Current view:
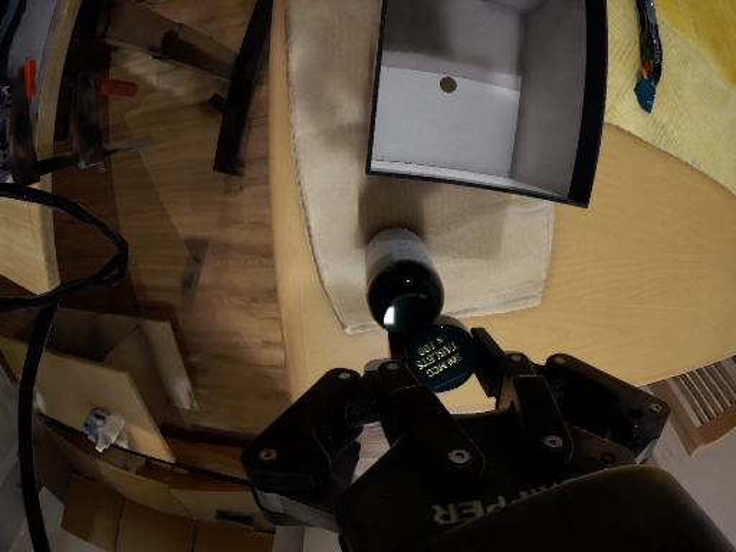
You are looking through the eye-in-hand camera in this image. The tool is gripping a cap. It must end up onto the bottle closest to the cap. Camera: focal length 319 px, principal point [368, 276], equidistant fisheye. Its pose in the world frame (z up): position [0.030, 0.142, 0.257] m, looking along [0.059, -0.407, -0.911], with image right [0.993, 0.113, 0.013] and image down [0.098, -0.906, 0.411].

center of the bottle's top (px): [411, 320]
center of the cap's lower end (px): [436, 349]
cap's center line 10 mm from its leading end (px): [439, 357]
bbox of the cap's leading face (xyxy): [400, 314, 472, 380]
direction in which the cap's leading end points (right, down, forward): [0.05, -0.22, 0.97]
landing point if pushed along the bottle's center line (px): [431, 332]
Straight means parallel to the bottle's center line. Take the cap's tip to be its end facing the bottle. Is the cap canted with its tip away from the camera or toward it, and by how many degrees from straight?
Tip away from the camera, 12°
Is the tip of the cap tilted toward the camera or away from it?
away
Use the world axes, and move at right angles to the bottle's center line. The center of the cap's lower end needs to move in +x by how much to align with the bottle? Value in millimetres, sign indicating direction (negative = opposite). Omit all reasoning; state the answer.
-13.2
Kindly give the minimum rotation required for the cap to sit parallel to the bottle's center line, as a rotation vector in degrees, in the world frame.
[11, 5, 0]
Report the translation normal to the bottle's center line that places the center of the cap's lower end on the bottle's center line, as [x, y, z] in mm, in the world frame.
[-13.2, 7.0, 0.0]
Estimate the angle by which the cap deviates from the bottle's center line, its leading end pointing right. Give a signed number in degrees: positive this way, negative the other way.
0
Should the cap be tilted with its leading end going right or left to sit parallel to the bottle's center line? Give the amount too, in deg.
0°
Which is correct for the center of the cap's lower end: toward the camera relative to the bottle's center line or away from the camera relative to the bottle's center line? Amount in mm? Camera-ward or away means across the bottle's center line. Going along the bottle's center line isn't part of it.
away, 11.9 mm
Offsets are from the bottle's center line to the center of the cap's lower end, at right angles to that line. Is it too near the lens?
No
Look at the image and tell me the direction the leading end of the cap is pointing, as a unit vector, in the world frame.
[0.09, -0.19, -0.98]
